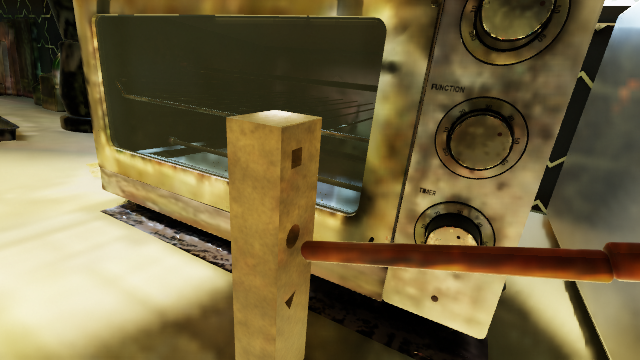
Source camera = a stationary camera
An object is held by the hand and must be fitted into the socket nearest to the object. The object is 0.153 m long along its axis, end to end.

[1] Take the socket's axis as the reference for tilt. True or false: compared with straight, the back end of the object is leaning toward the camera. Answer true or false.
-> true
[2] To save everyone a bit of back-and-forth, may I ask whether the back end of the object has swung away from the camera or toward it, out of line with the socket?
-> Toward
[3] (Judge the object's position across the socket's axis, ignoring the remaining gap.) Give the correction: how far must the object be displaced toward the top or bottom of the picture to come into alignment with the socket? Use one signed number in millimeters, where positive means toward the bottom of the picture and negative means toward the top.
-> -4.1 mm
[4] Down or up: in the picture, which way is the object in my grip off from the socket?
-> down
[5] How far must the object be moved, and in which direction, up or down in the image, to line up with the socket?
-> 4.1 mm up
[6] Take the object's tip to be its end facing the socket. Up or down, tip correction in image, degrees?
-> Up 14°
